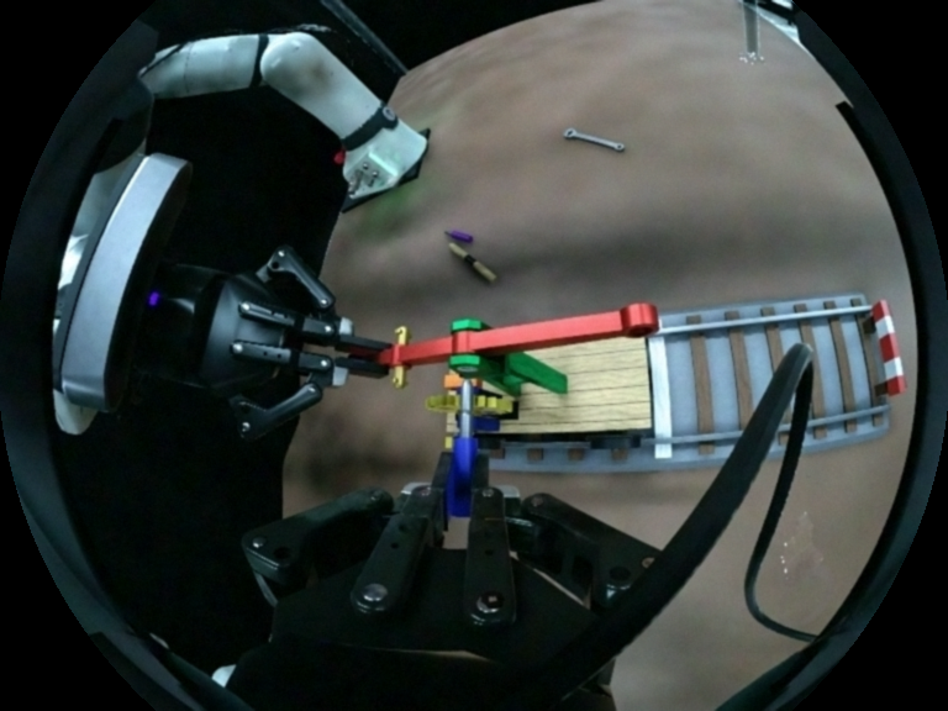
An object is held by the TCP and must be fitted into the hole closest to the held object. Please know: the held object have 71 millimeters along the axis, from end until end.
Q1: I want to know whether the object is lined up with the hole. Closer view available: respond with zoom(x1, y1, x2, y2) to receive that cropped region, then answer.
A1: zoom(400, 330, 530, 460)
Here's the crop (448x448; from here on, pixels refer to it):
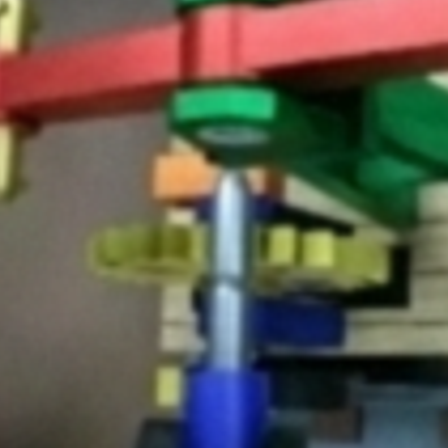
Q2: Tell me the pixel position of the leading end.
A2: (233, 174)
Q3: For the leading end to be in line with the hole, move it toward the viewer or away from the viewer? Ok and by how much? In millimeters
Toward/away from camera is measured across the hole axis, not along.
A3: Can't tell exactly from this view: probably between 2.0 mm toward and 11.0 mm away. A closer look or another angle would help.
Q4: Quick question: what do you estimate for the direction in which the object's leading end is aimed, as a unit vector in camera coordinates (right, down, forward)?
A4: [0.02, -0.94, 0.35]
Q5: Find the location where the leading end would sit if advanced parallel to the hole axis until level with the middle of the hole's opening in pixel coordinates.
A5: (235, 122)
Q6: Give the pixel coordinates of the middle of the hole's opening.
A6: (233, 135)
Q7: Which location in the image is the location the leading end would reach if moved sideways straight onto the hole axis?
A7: (231, 184)
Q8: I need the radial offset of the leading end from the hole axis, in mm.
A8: 8.5 mm
